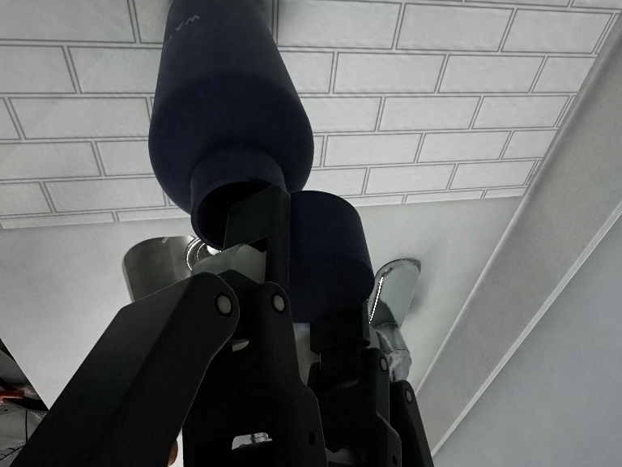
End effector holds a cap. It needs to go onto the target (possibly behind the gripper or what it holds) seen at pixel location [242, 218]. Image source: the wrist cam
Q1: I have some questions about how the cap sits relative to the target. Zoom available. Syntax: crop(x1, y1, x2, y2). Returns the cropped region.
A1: crop(200, 110, 500, 410)
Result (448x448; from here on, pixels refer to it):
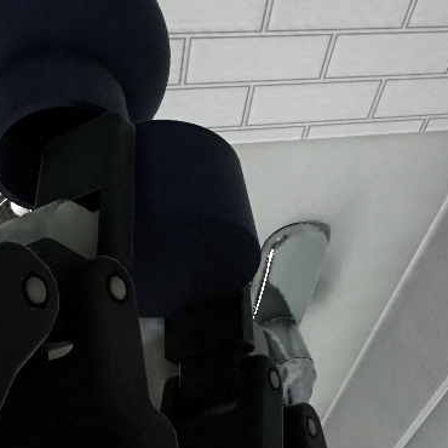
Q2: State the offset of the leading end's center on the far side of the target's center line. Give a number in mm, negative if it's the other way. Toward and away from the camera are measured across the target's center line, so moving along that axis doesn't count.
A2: 5
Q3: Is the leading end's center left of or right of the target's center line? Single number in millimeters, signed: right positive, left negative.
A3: 21
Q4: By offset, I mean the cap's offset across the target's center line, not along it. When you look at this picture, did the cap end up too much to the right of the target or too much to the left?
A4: right
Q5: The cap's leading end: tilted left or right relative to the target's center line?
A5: Right
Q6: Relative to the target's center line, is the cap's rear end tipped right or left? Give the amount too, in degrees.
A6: 6.5 degrees left
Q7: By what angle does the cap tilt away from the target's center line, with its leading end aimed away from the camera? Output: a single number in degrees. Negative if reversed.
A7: -6.9
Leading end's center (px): (154, 181)
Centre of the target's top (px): (63, 161)
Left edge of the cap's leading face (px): (67, 191)
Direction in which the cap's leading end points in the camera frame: [-0.10, -0.76, 0.64]
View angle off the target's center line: 39.9 degrees
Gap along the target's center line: 8 mm
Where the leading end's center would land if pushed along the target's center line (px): (148, 159)
